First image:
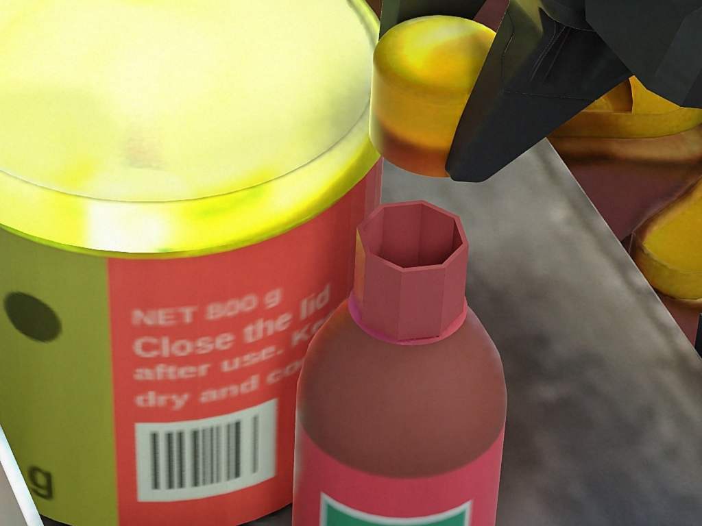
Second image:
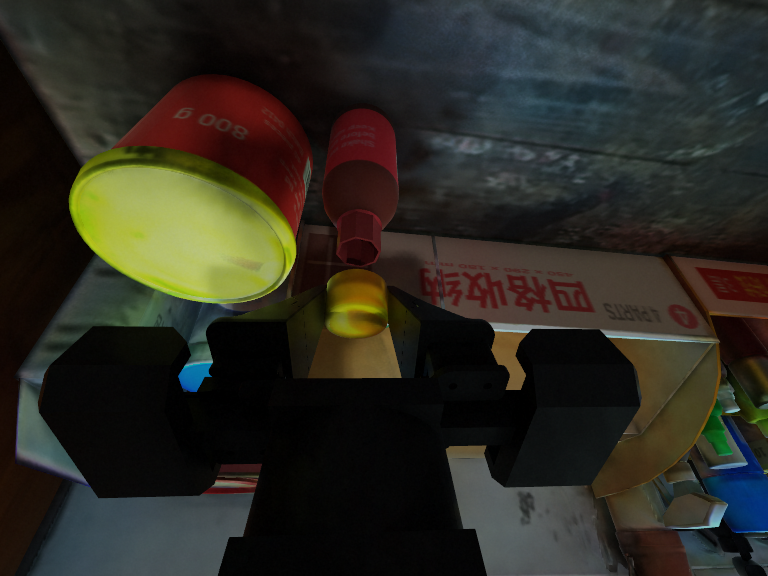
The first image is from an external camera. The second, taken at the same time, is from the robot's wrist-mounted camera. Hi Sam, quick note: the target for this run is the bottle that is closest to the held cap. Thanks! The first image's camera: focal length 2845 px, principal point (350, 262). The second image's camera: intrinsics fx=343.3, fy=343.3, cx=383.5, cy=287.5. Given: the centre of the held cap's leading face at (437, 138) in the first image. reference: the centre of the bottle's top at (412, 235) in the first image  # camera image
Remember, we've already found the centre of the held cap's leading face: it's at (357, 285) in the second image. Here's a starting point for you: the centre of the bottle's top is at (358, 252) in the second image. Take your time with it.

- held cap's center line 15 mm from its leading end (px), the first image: (441, 91)
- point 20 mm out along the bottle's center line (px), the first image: (416, 174)
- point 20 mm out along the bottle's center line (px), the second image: (357, 277)
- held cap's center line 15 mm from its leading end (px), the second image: (356, 307)
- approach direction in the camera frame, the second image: [-0.01, -0.80, 0.60]
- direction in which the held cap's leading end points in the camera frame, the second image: [-0.02, -0.80, 0.60]
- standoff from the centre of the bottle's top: 30.1 mm
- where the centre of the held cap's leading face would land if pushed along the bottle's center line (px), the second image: (358, 247)
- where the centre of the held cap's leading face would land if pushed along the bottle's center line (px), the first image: (430, 230)
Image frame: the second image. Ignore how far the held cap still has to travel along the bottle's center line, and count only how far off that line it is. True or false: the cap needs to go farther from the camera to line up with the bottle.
True
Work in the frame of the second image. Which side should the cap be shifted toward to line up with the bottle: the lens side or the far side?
the far side
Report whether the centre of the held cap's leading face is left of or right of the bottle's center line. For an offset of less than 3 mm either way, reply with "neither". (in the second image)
neither
